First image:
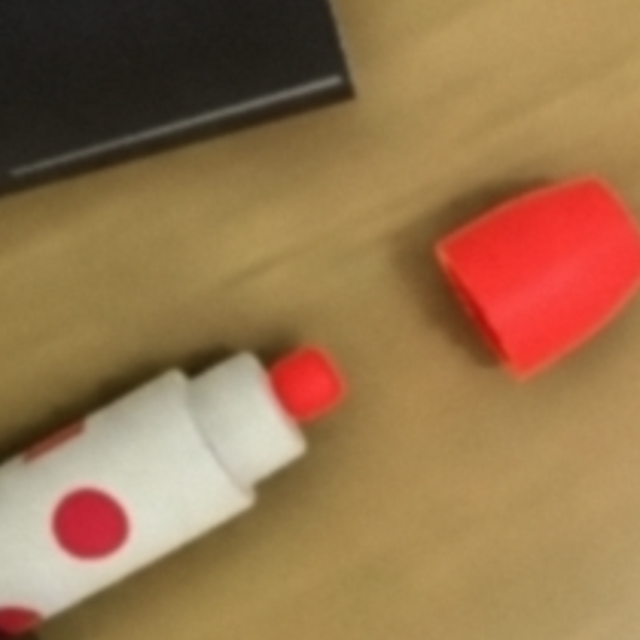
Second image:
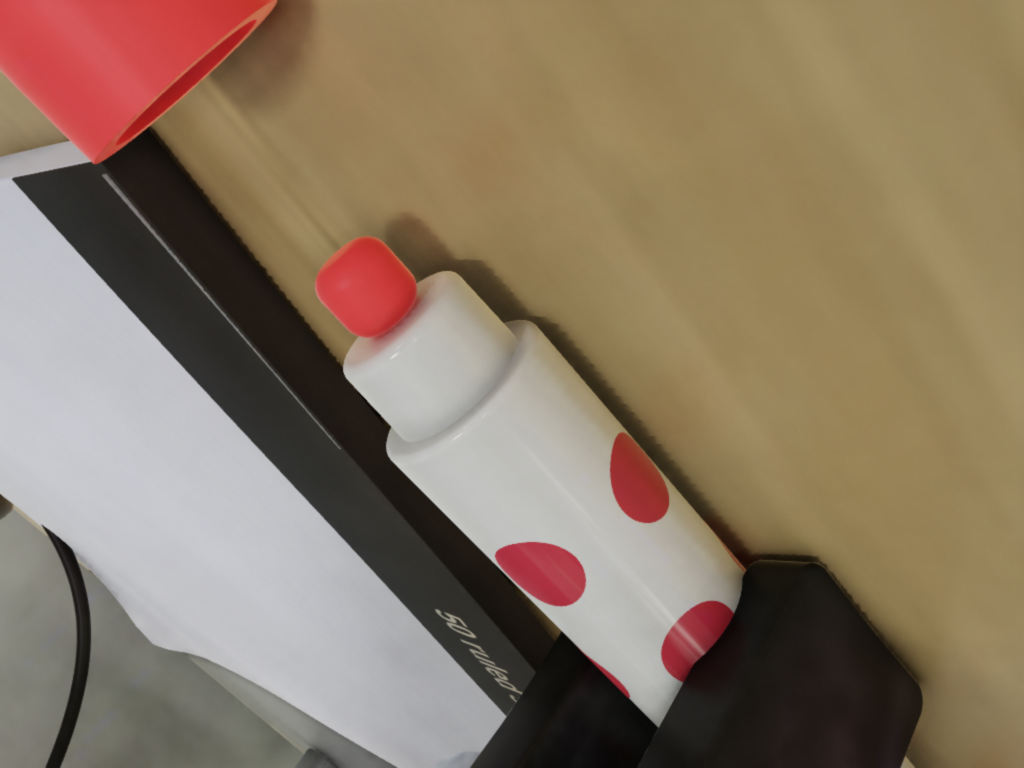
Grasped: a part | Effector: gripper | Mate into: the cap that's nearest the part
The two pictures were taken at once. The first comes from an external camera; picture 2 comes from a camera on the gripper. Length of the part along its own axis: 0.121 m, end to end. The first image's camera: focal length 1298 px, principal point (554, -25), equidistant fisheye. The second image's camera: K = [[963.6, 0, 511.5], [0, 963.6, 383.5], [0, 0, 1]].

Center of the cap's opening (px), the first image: (477, 312)
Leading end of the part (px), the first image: (333, 367)
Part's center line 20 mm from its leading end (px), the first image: (176, 457)
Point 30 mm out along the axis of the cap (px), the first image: (240, 453)
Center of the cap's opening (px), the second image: (186, 82)
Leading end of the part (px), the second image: (337, 255)
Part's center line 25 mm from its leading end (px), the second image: (529, 463)
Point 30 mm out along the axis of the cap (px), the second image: (459, 377)
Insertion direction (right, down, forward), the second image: [-0.63, -0.70, -0.35]
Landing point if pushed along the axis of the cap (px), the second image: (183, 90)
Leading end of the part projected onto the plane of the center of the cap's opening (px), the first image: (462, 290)

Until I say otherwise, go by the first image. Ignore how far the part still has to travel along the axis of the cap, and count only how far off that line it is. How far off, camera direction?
1.2 mm too far from the camera.

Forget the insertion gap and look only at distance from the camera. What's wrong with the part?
Too far from the camera.

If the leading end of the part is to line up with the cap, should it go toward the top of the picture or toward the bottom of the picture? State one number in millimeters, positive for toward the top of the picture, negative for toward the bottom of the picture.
-2.9

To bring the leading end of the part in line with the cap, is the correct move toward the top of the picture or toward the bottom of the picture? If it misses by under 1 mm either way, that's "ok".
Down
